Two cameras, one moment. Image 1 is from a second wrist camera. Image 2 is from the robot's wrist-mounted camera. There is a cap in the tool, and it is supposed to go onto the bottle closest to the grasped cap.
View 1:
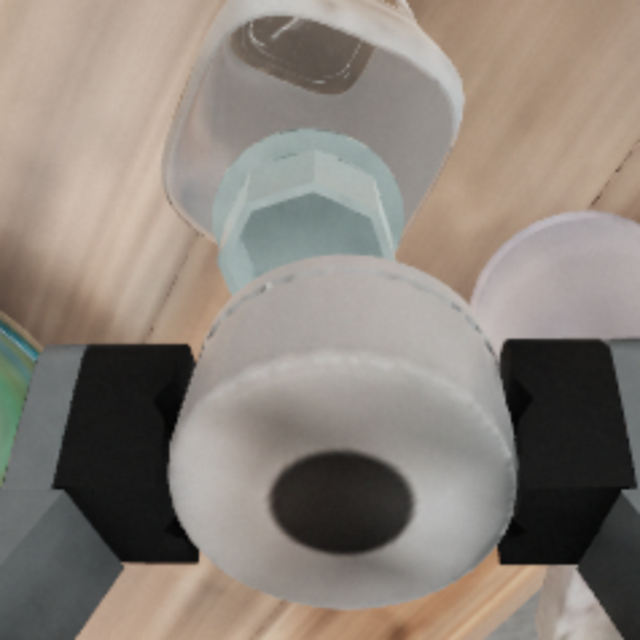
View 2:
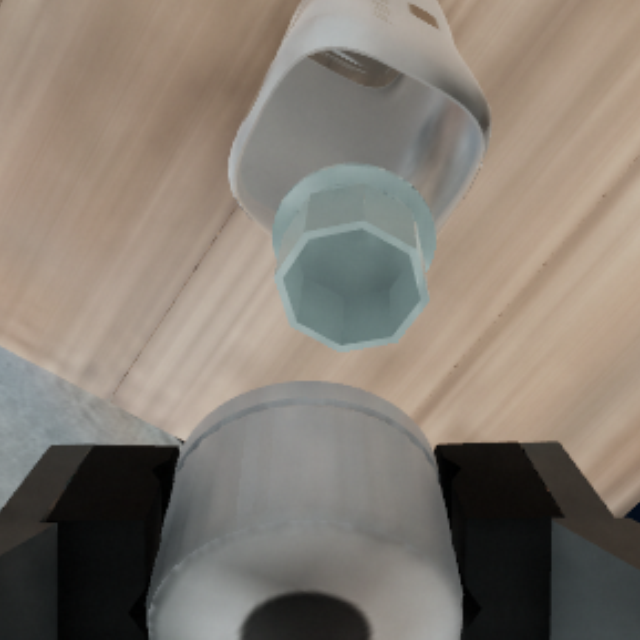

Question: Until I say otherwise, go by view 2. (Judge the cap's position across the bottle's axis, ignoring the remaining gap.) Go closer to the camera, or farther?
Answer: Closer.
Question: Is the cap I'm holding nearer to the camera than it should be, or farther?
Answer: It's farther than it should be.
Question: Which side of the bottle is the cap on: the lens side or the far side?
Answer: the far side
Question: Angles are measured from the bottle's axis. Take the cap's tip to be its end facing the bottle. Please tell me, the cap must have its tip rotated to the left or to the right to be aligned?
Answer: To the right.
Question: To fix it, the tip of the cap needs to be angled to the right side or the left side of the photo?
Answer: It needs to be angled to the right side.
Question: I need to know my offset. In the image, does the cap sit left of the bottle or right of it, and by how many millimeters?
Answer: Left of it, 4.4 mm
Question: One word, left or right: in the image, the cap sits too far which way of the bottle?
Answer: left
